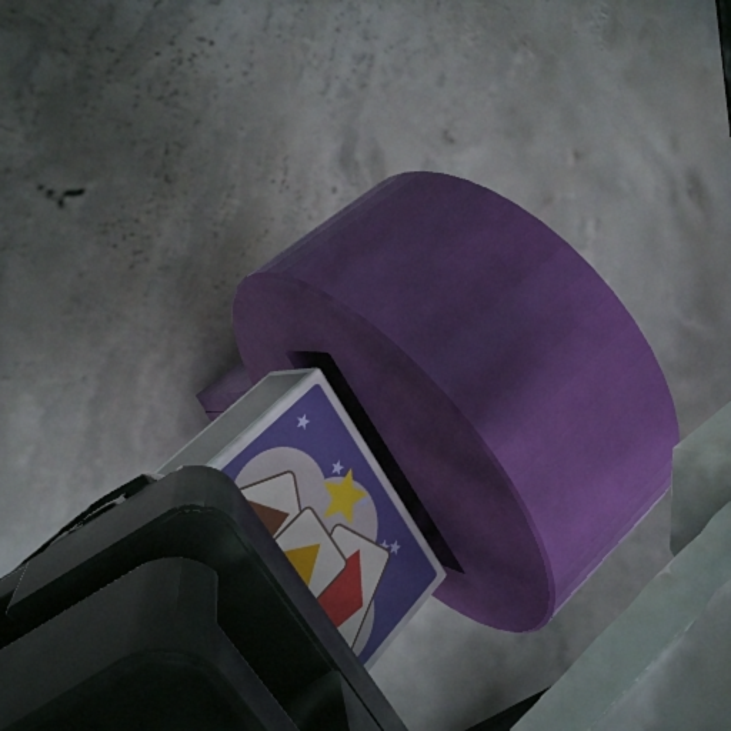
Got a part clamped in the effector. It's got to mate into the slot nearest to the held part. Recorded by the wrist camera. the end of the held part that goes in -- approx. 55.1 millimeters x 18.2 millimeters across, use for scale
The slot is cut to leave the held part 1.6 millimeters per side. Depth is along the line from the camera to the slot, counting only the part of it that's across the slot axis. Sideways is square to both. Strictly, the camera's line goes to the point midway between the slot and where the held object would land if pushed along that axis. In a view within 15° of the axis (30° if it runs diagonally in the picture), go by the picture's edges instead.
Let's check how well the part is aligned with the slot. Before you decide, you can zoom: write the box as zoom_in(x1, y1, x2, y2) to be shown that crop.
zoom_in(70, 210, 450, 590)
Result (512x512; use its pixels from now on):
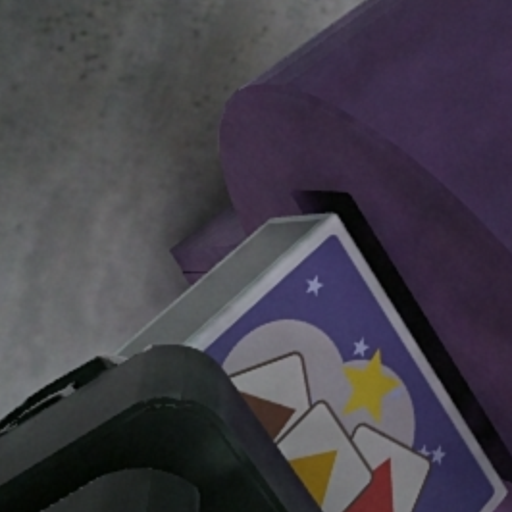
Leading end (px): x=393, y=354
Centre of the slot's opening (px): x=410, y=340
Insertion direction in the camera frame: [0.72, -0.58, 0.39]
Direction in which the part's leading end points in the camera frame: [0.63, -0.58, 0.52]
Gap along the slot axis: 4 mm
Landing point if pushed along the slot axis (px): x=410, y=339
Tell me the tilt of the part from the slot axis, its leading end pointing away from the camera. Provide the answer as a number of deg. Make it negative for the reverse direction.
8
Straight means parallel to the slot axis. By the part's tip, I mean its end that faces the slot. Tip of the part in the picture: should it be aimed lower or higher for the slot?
lower
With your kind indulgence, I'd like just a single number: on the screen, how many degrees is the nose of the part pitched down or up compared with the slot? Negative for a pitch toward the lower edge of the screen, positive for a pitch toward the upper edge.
+4°
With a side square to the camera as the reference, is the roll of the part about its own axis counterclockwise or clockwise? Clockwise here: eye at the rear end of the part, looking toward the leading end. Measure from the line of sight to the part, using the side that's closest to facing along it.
Clockwise
